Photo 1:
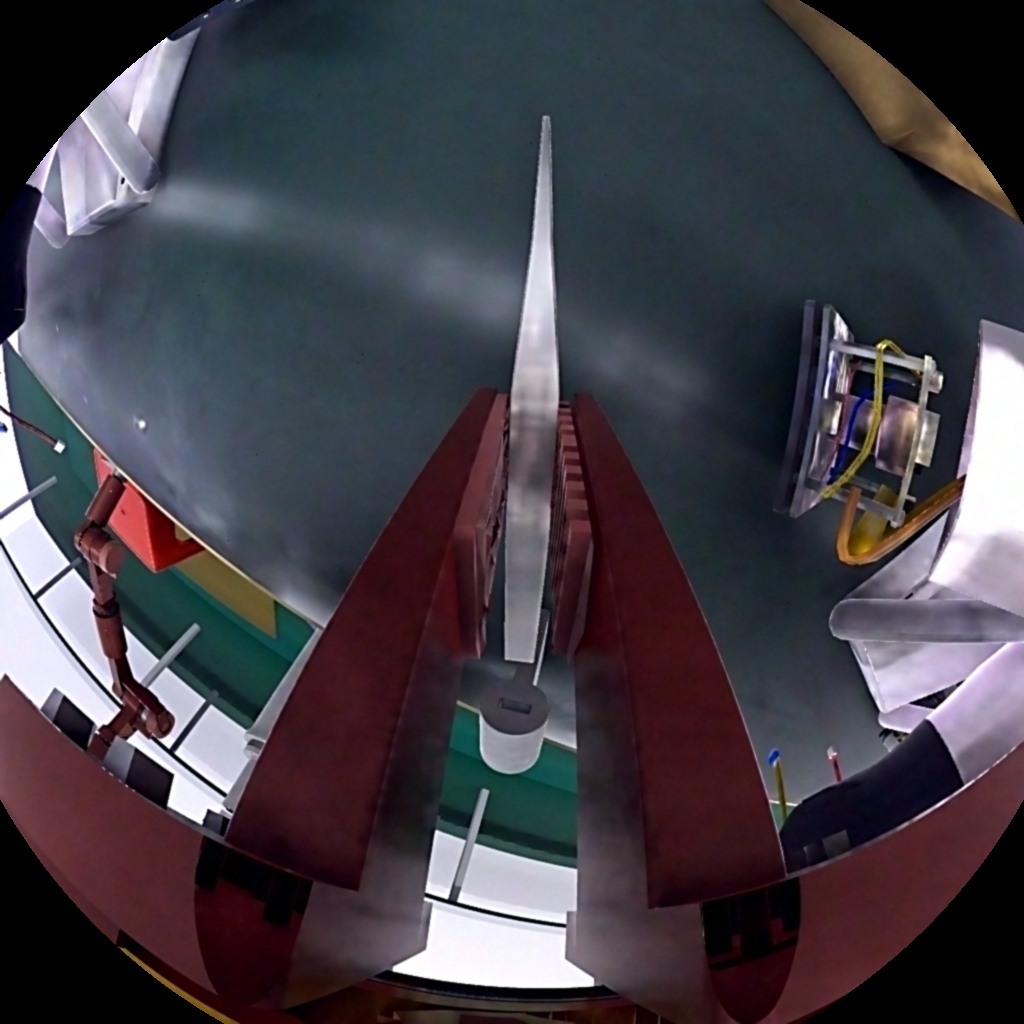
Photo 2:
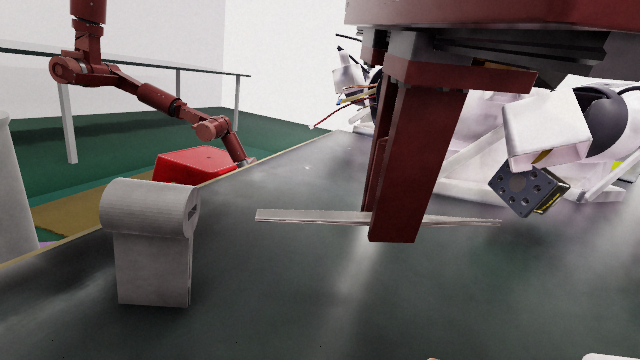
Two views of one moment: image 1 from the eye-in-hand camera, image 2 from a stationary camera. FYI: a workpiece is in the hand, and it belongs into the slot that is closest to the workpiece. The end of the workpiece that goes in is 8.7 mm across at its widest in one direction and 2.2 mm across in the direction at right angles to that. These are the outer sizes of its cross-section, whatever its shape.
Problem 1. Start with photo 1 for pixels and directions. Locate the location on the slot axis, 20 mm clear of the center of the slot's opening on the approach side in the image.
(518, 671)

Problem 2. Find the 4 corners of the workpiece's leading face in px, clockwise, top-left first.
(505, 654), (534, 657), (533, 663), (504, 659)

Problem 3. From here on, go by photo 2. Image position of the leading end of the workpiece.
(256, 215)

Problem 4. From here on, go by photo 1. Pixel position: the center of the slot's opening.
(514, 706)

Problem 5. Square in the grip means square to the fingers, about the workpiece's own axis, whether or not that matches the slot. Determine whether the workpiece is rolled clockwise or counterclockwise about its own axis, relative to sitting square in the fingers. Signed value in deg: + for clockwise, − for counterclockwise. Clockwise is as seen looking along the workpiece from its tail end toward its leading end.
+3

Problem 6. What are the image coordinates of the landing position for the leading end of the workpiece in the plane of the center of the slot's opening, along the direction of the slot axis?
(513, 710)

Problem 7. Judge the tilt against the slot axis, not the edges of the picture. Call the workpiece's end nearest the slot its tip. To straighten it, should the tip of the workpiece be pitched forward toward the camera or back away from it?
The tip should be pitched forward toward the camera.

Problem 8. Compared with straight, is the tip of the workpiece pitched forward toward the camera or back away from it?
The tip is pitched back away from the camera.

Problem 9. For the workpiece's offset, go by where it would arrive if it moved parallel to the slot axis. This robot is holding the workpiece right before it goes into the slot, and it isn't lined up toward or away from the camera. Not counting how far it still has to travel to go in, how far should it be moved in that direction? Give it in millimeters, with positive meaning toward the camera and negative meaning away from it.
-2 mm

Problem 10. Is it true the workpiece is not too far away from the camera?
Yes

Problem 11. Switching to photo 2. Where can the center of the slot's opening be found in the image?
(192, 212)

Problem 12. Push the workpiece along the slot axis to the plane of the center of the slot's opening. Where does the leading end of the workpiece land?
(192, 208)

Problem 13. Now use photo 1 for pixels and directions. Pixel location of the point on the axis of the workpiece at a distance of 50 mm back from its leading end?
(530, 515)

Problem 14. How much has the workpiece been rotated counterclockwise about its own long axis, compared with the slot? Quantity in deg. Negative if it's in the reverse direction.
+8

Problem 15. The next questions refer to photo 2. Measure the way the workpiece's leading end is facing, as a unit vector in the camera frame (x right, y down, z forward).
[-0.99, -0.05, -0.10]

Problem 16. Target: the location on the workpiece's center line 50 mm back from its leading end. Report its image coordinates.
(360, 218)

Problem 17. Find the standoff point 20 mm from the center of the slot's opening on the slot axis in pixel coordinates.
(236, 216)

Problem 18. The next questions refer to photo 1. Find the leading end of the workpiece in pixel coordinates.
(519, 658)
